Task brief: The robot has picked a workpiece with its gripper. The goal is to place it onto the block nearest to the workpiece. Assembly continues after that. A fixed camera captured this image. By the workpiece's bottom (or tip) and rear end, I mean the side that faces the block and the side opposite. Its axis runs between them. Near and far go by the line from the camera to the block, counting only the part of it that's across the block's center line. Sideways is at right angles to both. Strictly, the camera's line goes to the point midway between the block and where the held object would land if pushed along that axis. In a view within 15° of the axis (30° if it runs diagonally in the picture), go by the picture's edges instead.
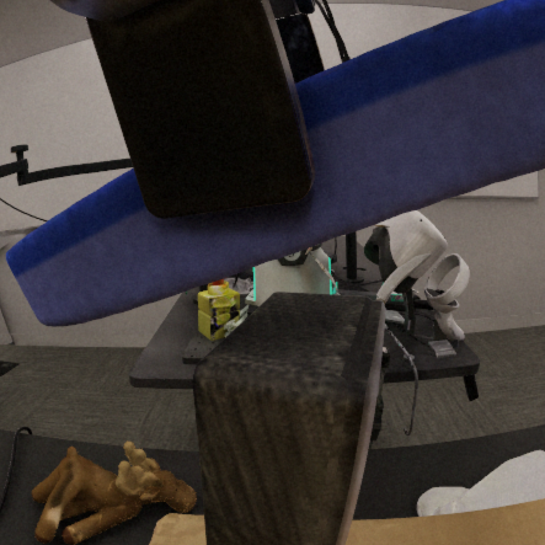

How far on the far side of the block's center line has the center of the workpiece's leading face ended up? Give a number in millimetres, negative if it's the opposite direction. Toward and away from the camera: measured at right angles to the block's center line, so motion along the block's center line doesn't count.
2.1
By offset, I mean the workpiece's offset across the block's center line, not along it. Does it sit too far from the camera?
Yes.
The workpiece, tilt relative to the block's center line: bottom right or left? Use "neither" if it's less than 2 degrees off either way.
Right
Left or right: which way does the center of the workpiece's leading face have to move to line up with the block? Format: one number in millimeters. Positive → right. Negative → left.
0.1
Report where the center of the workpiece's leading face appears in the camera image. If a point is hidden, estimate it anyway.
(304, 206)
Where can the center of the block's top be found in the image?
(308, 323)
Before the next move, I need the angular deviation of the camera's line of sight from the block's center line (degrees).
68
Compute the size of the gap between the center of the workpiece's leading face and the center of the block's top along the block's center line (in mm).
24.6
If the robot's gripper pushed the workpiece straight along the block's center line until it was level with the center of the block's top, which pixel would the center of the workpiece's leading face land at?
(307, 319)
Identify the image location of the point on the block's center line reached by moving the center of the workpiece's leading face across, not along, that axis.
(304, 207)
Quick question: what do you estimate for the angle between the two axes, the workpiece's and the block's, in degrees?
20
